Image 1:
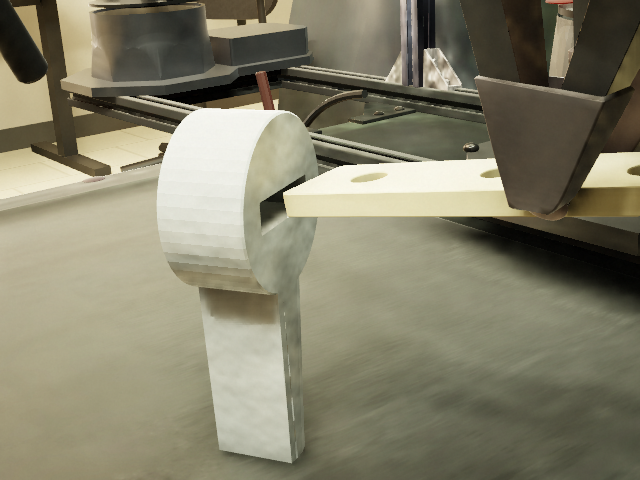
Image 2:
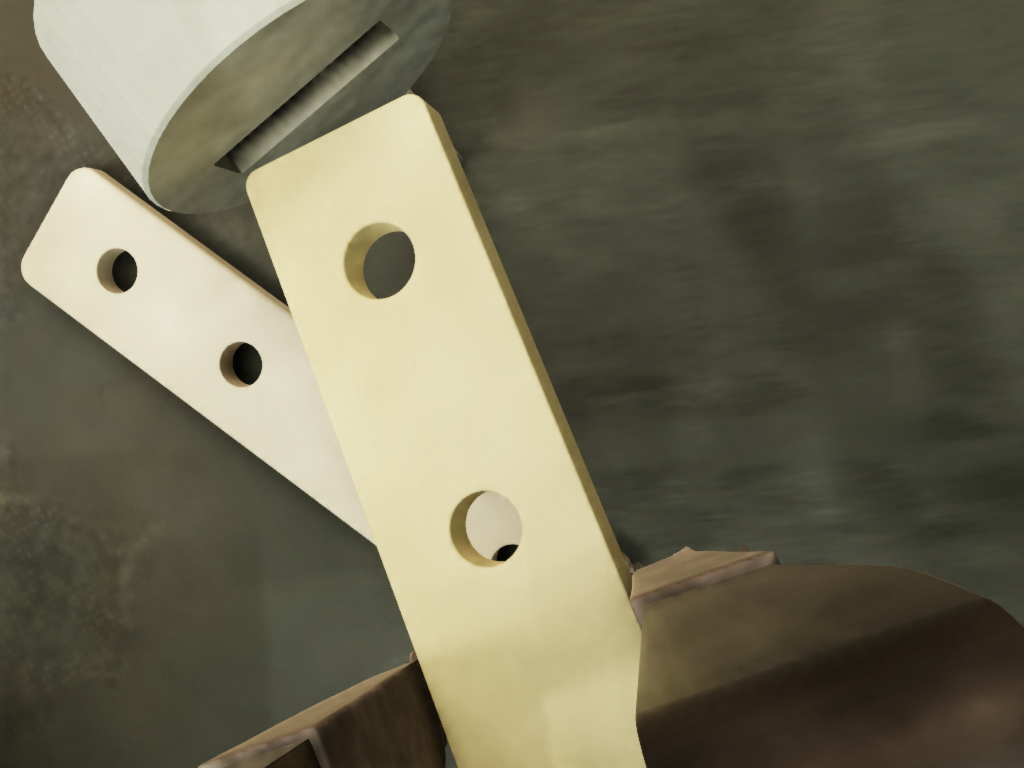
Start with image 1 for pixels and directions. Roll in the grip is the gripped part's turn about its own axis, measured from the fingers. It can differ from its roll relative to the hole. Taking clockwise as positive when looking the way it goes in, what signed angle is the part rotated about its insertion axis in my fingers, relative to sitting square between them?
-3°
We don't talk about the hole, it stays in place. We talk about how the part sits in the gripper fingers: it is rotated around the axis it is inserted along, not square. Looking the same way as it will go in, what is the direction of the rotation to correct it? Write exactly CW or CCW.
CW
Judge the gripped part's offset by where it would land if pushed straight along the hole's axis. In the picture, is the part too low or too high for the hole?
It's too high in the picture.
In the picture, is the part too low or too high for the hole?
It's too high in the picture.
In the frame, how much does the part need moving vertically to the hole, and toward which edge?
4.0 mm, toward the bottom edge
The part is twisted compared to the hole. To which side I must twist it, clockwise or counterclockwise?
Clockwise
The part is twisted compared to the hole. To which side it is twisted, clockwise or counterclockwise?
Counterclockwise
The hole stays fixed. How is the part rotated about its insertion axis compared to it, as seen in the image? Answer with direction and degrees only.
counterclockwise 2 degrees
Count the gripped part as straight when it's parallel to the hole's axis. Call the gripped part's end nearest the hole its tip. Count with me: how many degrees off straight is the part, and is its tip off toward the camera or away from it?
15 degrees, away from the camera.
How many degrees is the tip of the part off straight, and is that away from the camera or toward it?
15°, away from the camera
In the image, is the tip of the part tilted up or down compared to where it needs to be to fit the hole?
down
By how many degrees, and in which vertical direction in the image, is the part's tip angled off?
4° down
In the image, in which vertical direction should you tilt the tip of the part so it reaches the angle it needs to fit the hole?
Up
